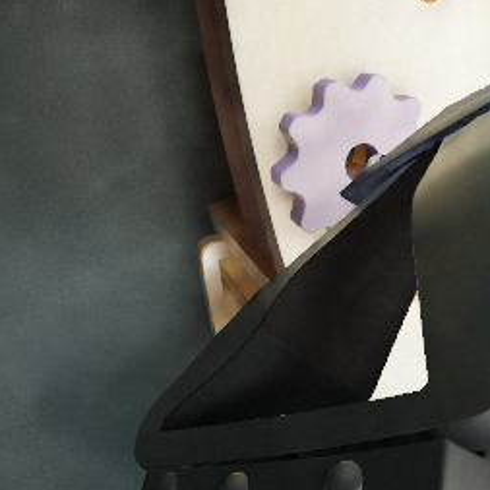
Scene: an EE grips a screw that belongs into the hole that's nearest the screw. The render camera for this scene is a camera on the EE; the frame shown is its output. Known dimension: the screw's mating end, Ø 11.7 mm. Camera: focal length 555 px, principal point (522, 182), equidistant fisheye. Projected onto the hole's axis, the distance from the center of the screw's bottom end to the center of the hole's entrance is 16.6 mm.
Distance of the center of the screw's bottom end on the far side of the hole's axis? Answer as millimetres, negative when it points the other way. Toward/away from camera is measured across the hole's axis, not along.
-4.3

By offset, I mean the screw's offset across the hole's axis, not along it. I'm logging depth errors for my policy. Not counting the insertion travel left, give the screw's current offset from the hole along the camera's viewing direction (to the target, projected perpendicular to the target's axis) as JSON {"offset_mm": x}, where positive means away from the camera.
{"offset_mm": -4.3}

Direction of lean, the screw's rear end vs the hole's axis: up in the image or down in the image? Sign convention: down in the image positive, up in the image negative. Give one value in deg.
-11

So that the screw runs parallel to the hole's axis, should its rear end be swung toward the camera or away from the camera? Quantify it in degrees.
Away, 4 degrees

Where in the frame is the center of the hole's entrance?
(363, 163)

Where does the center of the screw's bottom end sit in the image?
(378, 173)

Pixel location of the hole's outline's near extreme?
(346, 156)

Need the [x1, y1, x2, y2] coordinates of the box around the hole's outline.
[345, 143, 380, 182]

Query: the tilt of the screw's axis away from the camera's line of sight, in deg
31 degrees

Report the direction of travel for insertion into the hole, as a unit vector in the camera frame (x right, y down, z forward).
[-0.70, -0.22, 0.67]

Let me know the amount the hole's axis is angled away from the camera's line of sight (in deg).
31 degrees

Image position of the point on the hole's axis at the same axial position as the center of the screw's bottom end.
(392, 175)

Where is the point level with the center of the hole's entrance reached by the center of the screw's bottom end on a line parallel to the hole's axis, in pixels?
(350, 161)
